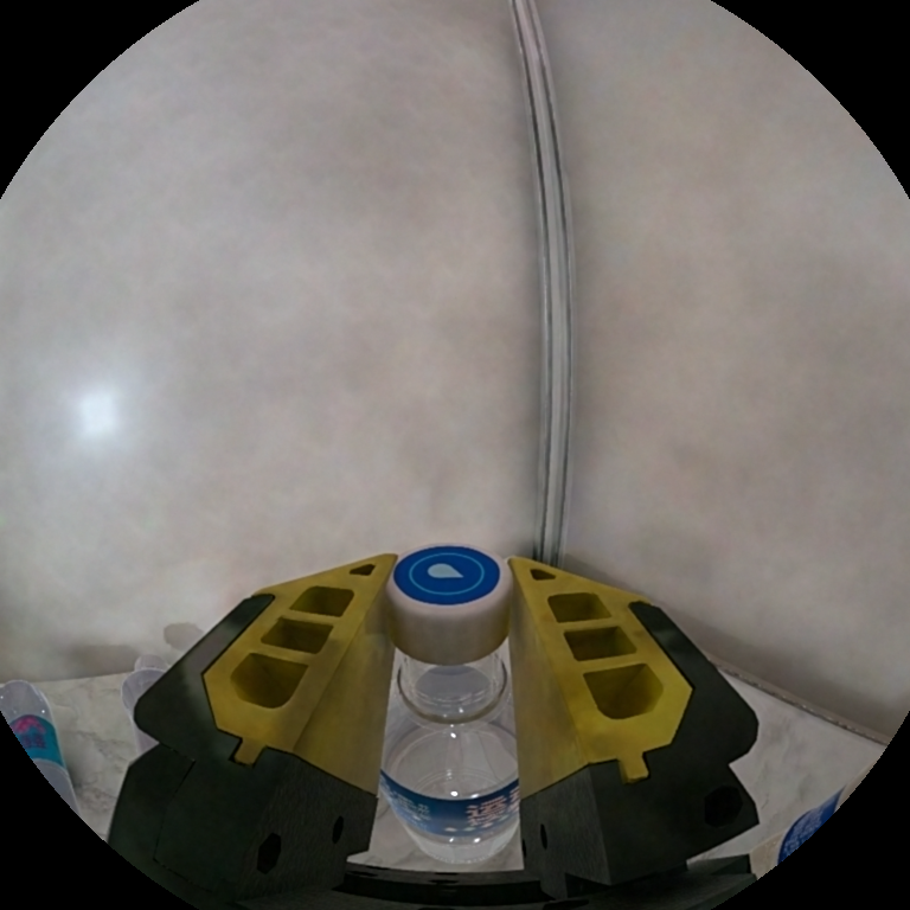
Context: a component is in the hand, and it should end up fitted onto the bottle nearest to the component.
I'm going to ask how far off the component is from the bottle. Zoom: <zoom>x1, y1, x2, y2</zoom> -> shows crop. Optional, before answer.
<zoom>350, 540, 570, 760</zoom>
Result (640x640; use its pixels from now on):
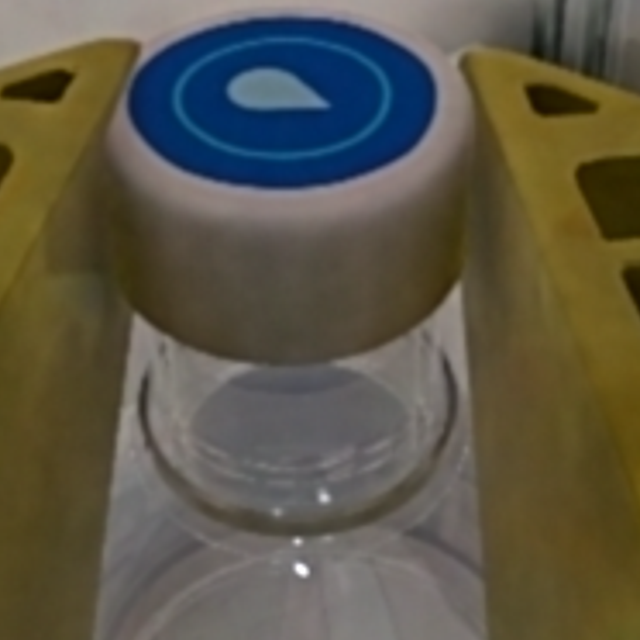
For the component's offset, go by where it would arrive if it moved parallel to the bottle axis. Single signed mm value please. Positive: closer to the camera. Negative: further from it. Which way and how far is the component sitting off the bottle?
-1.8
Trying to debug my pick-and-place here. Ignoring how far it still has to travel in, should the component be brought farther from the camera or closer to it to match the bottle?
Closer
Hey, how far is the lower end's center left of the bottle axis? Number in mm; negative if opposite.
0.1
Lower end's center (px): [287, 236]
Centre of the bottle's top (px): [291, 296]
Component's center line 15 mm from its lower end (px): [282, 95]
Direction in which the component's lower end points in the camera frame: [0.02, 0.96, 0.27]
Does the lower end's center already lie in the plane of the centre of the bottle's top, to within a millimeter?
No
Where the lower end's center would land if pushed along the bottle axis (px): [289, 282]
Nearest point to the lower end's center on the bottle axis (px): [288, 250]
